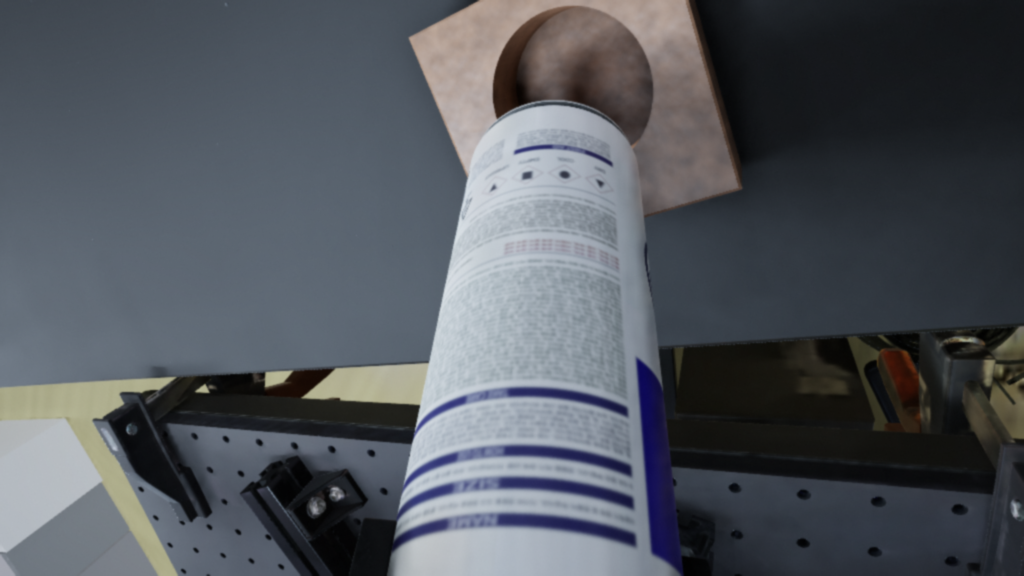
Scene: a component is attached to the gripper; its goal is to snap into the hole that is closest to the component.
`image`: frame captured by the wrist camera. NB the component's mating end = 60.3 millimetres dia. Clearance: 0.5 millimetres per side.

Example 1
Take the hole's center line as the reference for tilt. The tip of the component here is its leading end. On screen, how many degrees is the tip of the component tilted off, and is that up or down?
22°, up
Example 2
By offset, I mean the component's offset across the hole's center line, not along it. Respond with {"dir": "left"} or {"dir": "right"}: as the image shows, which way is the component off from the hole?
{"dir": "left"}
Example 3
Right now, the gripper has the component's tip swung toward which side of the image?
Left
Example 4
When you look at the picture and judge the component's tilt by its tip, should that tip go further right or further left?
The tip should go further right.
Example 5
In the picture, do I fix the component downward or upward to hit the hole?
Fix it upward in the picture.
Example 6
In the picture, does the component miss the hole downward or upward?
It misses downward in the picture.
